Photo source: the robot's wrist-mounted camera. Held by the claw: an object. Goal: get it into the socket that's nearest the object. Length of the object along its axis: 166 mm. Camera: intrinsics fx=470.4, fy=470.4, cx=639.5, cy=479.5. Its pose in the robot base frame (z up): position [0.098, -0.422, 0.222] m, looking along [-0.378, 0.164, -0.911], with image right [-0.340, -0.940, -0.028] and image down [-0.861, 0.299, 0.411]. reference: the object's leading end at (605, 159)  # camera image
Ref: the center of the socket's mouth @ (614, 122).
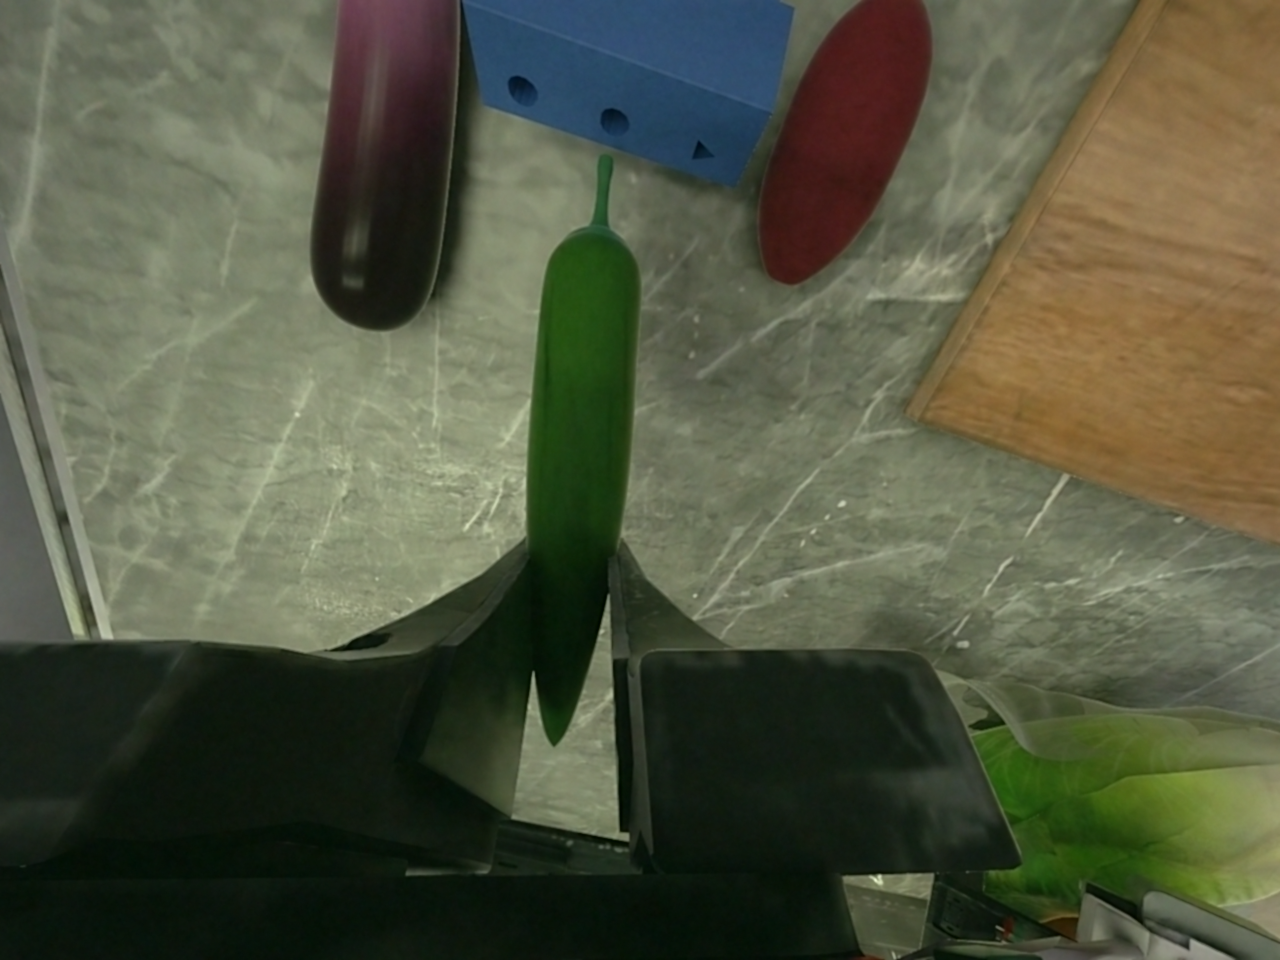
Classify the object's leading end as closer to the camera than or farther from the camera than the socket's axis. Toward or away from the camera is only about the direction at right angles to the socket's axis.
farther

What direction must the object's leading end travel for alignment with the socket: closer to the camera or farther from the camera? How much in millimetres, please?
closer, 3.7 mm

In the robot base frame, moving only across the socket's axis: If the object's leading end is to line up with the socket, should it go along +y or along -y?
-y

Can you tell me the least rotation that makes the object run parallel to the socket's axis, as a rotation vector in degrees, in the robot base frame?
[-3, 4, -7]

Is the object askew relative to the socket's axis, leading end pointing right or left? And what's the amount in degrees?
left, 8.8 degrees

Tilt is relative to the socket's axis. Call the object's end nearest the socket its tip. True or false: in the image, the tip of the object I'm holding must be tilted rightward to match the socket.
True

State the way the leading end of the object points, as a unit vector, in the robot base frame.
[0.79, -0.34, -0.50]

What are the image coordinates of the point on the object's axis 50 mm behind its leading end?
(592, 325)

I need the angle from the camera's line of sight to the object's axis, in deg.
50.4 degrees

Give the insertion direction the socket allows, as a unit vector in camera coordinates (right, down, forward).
[0.21, -0.97, 0.13]

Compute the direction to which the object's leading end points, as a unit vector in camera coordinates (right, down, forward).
[0.07, -0.99, 0.10]

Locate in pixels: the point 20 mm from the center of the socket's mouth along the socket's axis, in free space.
(598, 185)

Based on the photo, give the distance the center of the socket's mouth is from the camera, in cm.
16.8 cm

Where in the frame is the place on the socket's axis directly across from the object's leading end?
(607, 149)

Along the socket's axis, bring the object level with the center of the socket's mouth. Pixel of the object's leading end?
(612, 133)
